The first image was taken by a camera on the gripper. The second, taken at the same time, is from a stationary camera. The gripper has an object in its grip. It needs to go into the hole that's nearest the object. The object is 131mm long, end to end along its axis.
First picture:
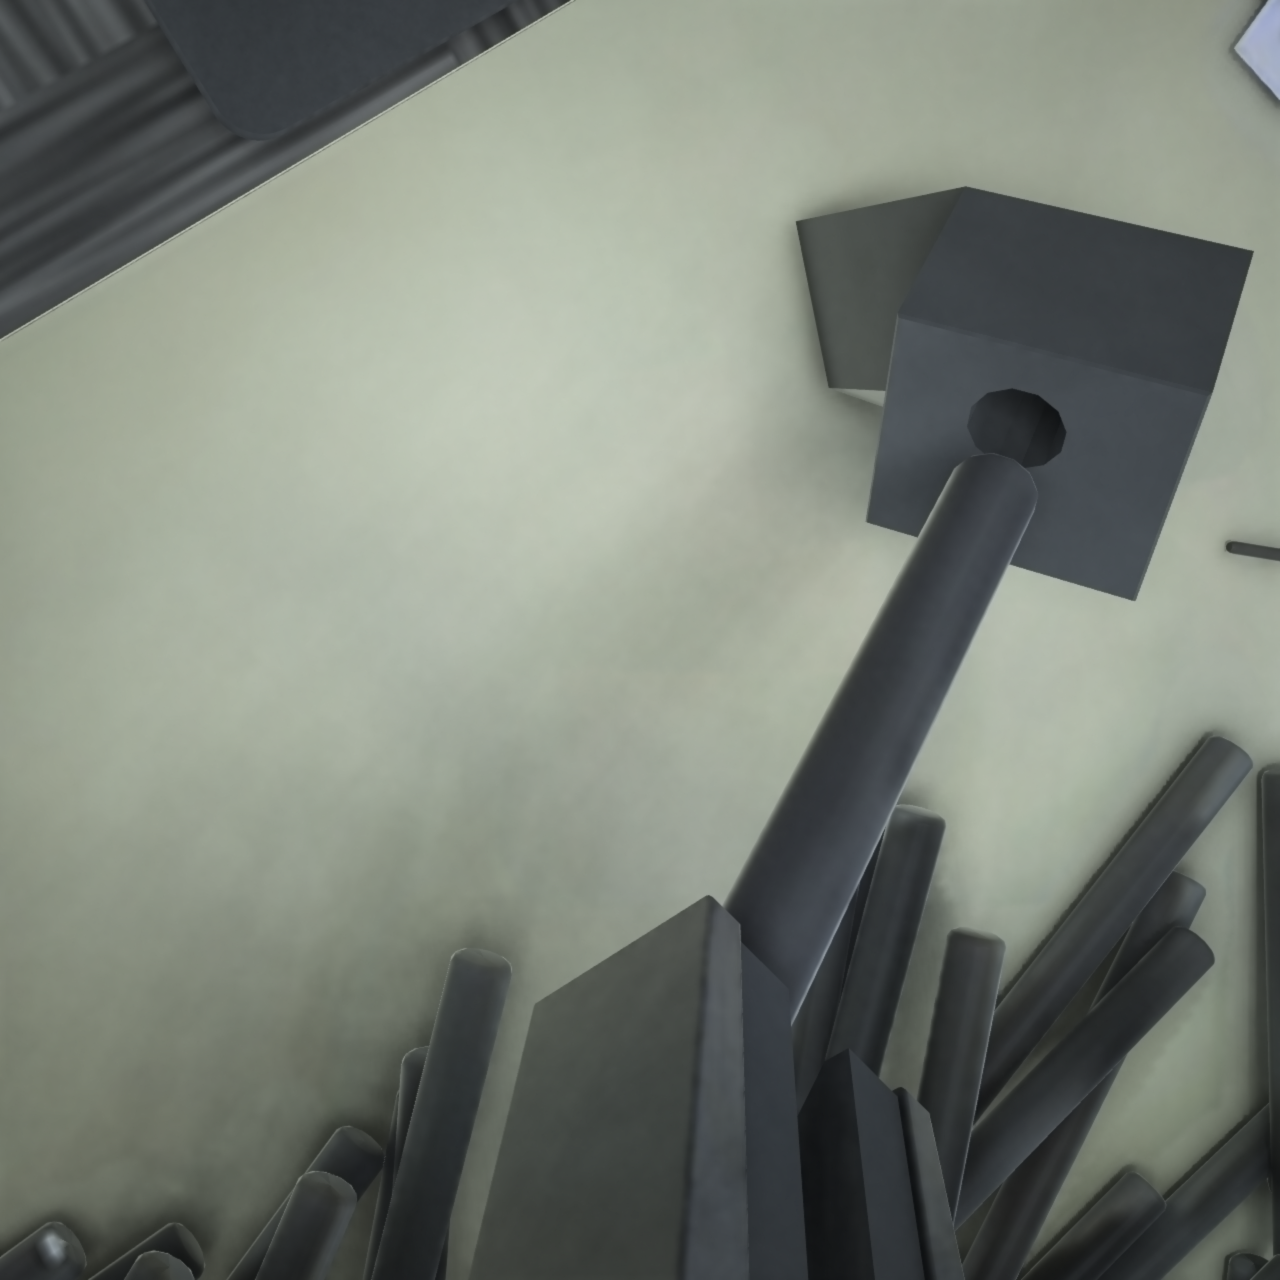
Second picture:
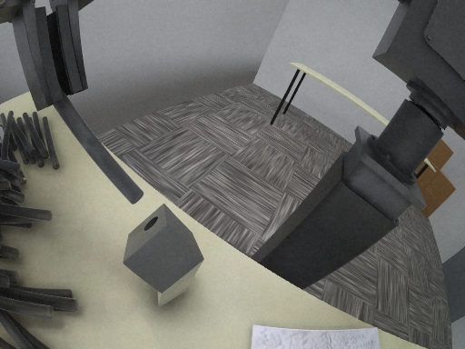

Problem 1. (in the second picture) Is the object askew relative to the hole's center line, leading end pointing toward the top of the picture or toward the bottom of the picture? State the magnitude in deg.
up, 1°
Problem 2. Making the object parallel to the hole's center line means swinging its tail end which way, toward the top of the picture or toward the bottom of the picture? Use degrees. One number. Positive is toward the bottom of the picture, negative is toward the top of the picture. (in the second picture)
-1
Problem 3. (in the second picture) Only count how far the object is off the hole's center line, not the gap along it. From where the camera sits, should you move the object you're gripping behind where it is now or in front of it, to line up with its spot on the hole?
Behind
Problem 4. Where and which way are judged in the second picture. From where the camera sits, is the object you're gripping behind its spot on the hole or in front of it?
In front
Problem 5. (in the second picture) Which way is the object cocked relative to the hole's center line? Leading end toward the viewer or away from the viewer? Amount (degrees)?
toward, 4°
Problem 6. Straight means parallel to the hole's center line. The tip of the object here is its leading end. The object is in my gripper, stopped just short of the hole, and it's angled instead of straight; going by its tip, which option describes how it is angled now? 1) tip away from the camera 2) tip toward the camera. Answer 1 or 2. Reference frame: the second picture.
2
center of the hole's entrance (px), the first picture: (1016, 429)
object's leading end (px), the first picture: (998, 481)
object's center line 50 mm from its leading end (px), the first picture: (848, 781)
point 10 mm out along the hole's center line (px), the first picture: (996, 475)
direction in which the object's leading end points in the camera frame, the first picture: [0.46, -0.70, 0.55]
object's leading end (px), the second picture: (139, 199)
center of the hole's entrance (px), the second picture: (150, 223)
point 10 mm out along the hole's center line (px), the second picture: (140, 213)
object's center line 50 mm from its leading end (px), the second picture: (88, 141)
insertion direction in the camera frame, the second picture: [0.56, 0.75, 0.35]
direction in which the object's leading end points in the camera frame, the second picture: [0.60, 0.74, 0.30]
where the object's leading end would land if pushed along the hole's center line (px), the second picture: (157, 218)
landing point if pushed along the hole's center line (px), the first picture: (1032, 398)
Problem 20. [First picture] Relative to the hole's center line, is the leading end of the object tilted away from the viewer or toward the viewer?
toward
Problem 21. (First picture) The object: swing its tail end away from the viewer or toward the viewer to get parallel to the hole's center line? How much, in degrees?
toward, 2°
